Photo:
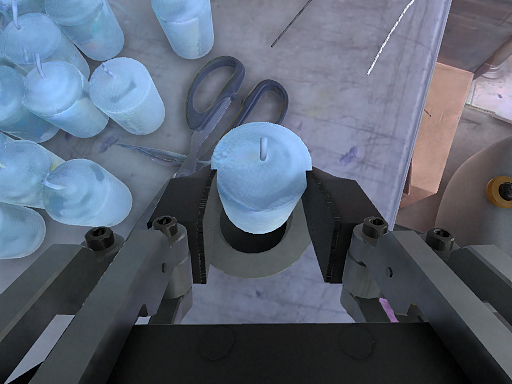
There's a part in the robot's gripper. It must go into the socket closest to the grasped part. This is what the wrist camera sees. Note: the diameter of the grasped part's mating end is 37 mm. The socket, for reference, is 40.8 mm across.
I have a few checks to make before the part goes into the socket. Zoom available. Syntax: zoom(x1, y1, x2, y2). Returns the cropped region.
zoom(140, 100, 350, 310)
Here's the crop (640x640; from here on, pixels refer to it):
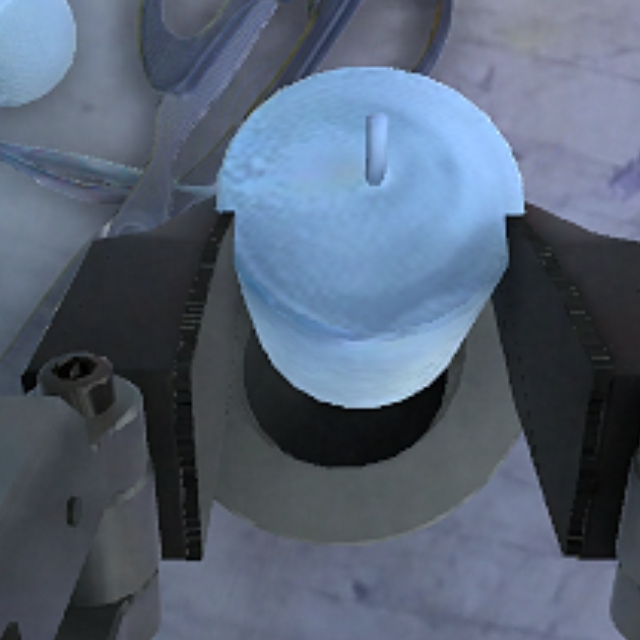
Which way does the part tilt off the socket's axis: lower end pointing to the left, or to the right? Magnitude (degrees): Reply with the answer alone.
2° left
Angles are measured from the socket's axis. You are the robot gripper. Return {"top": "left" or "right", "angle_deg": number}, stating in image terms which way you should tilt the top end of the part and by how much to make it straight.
{"top": "left", "angle_deg": 2}
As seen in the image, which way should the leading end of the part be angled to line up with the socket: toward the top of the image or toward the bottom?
top
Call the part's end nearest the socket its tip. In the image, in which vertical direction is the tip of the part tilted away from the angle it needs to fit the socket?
Down
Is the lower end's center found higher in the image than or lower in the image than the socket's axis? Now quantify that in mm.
4.4 mm higher
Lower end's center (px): [359, 311]
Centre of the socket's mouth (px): [342, 342]
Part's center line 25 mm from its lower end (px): [365, 245]
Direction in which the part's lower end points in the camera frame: [-0.03, 0.39, 0.92]
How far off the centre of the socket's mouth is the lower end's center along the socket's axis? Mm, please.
Hard to tell from nearly end-on: about 2 to 18 mm. A look from the side would help.
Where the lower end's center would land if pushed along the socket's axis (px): [359, 315]
